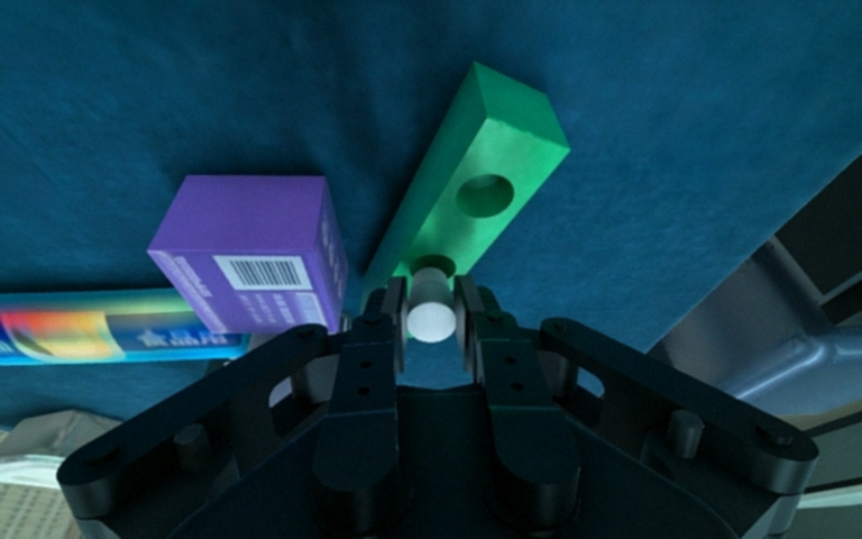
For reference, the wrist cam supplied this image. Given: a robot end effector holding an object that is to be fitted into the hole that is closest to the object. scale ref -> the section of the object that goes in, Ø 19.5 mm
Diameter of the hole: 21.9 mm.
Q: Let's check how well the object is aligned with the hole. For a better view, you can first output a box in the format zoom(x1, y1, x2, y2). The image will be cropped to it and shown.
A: zoom(330, 210, 490, 370)
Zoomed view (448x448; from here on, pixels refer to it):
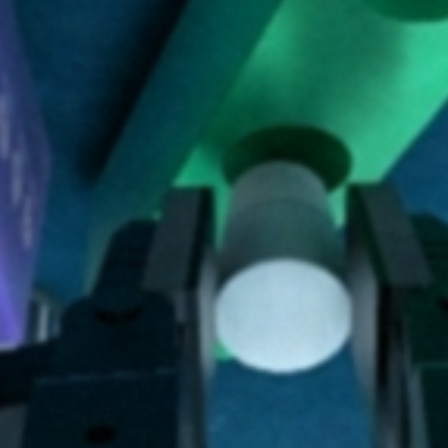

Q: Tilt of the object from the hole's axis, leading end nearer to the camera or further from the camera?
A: further

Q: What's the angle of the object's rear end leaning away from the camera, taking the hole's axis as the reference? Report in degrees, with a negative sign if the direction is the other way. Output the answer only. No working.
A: -22

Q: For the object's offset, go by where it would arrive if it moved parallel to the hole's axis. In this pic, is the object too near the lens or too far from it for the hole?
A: Too far

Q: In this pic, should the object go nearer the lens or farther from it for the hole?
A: Nearer
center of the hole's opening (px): x=287, y=167
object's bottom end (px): x=278, y=203
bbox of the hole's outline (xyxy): [221, 124, 352, 205]
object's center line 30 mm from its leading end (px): x=283, y=318
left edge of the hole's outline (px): x=221, y=170
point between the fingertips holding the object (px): x=282, y=265
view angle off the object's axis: 32°
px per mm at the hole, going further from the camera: 3.7
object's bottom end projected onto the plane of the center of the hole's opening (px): x=277, y=180
